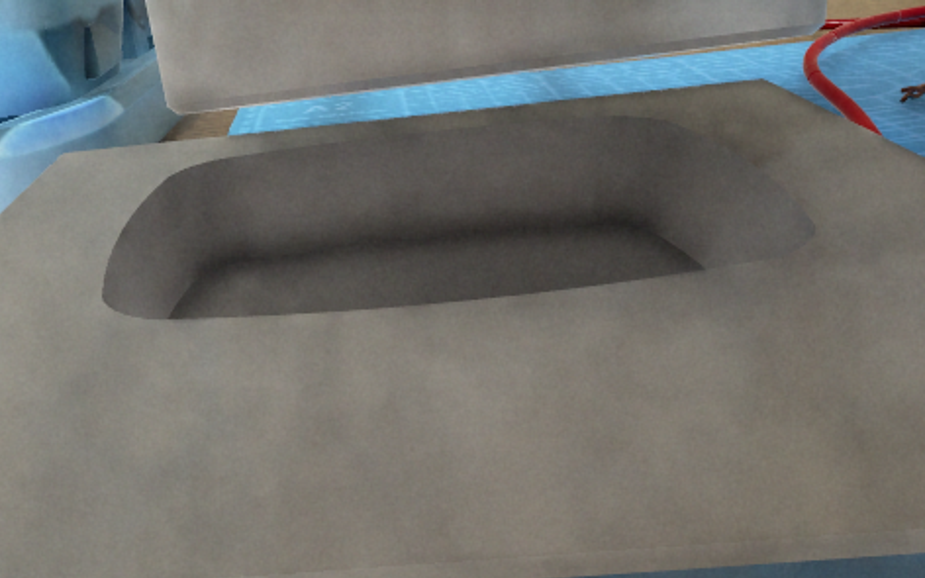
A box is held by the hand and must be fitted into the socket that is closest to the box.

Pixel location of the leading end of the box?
(465, 79)

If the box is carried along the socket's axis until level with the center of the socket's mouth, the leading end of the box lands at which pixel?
(467, 158)

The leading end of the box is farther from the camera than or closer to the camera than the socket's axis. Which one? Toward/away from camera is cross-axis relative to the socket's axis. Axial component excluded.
Farther

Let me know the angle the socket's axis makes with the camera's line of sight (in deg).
71

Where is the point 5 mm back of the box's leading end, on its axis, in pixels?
(463, 40)

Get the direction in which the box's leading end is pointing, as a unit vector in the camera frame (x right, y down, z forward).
[0.12, 0.94, 0.33]

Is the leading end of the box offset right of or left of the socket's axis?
Right

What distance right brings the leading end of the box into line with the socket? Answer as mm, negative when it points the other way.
-5.2

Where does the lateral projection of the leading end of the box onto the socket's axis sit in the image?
(426, 109)

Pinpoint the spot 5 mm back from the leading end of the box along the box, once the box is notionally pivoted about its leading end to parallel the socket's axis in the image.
(464, 40)

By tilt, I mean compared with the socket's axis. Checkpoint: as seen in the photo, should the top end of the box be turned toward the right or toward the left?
right

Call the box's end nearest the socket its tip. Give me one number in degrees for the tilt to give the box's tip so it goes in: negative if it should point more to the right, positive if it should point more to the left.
+2°

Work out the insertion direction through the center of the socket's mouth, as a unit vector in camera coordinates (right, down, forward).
[0.11, 0.84, 0.53]

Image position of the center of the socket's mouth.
(430, 196)

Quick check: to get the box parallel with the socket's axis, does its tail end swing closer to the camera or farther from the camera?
Closer

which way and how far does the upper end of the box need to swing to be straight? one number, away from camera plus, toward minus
-12°

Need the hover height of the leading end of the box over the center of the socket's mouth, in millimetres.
11.0

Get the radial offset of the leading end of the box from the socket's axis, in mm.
16.0
